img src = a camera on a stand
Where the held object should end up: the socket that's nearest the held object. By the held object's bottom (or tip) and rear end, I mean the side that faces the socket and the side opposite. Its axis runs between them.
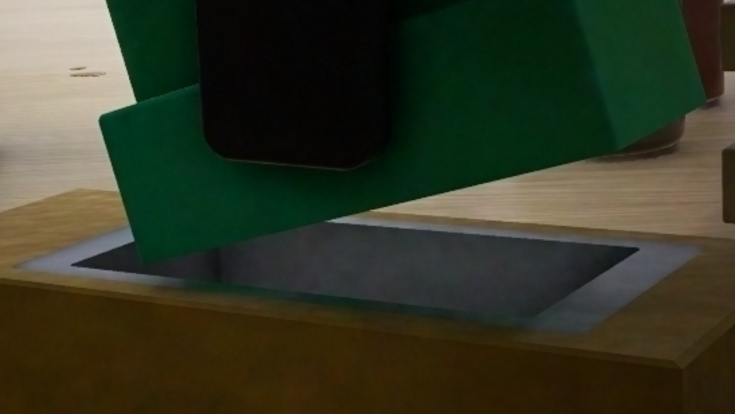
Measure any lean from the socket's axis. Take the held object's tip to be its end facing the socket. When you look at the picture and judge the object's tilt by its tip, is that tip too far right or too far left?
The tip is too far right.

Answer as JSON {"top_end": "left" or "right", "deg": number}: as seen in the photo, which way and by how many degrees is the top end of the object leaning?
{"top_end": "left", "deg": 14}

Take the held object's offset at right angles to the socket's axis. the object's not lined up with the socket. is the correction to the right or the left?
to the left

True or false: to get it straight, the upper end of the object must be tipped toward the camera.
True

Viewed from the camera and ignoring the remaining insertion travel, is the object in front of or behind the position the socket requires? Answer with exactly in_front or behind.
in_front
